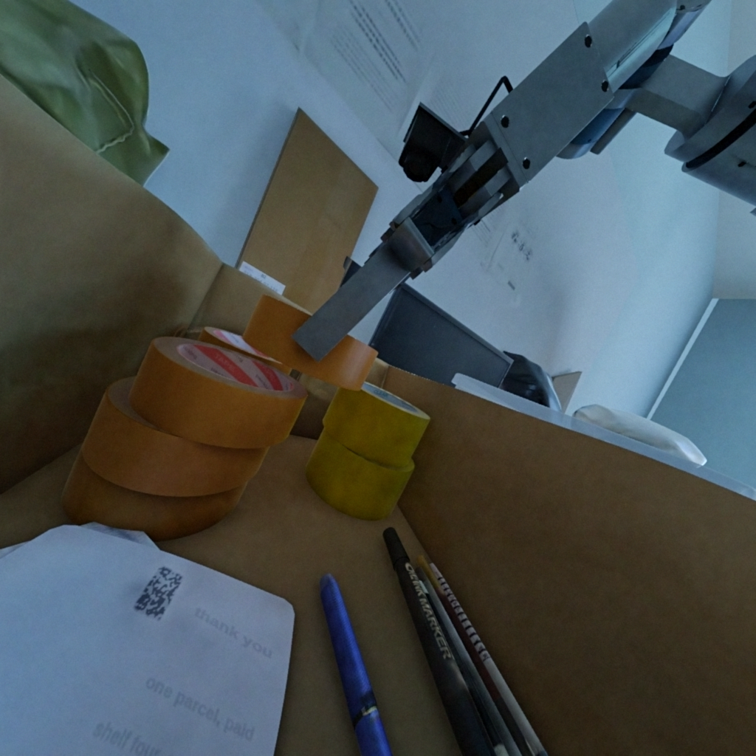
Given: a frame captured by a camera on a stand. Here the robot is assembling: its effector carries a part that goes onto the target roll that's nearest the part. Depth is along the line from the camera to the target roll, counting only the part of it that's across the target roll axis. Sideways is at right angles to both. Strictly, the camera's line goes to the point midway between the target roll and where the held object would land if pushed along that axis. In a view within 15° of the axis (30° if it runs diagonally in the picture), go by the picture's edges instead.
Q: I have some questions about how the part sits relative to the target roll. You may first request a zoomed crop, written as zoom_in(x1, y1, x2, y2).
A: zoom_in(120, 190, 510, 580)
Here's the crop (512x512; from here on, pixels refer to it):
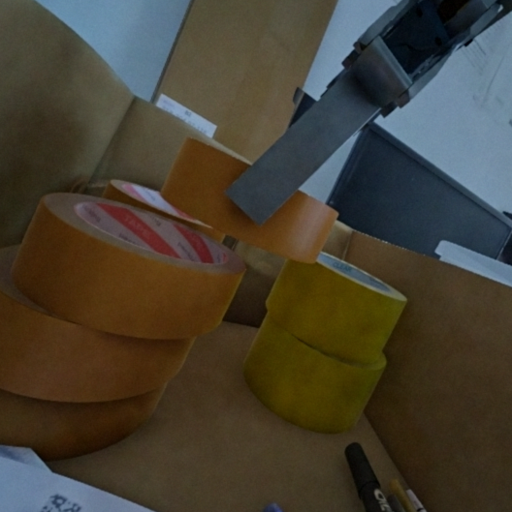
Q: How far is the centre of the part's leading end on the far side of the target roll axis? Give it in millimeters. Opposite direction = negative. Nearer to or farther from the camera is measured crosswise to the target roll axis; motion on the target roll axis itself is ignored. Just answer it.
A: 13.8
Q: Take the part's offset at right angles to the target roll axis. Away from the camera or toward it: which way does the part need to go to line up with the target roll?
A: toward
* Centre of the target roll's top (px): (160, 233)
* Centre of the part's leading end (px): (244, 228)
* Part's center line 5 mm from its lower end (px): (247, 221)
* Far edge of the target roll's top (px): (175, 220)
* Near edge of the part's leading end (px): (248, 244)
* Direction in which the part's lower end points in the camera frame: [-0.44, 0.90, 0.05]
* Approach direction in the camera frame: [-0.44, 0.90, 0.06]
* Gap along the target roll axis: 18.8 mm
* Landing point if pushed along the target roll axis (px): (231, 255)
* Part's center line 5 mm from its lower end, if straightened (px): (247, 221)
